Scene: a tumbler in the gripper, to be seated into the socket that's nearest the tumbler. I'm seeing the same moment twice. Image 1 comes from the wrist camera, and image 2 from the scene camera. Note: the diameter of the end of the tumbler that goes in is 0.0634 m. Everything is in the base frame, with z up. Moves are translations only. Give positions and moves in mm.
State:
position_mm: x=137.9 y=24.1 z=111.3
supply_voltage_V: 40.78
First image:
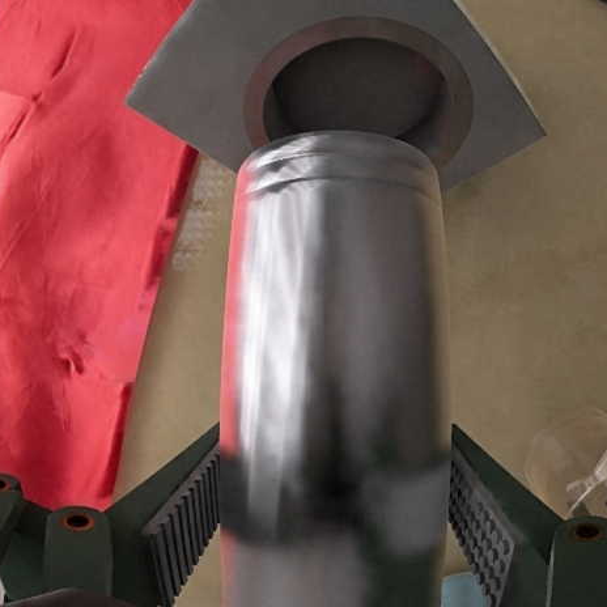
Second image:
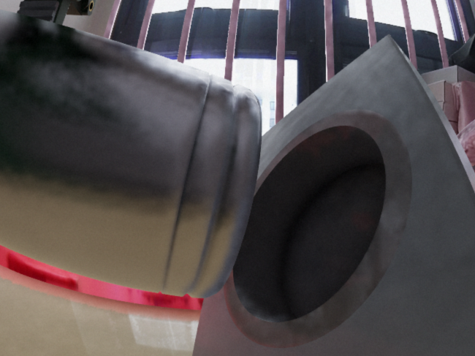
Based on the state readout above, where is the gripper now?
x=137.9 y=24.1 z=111.3
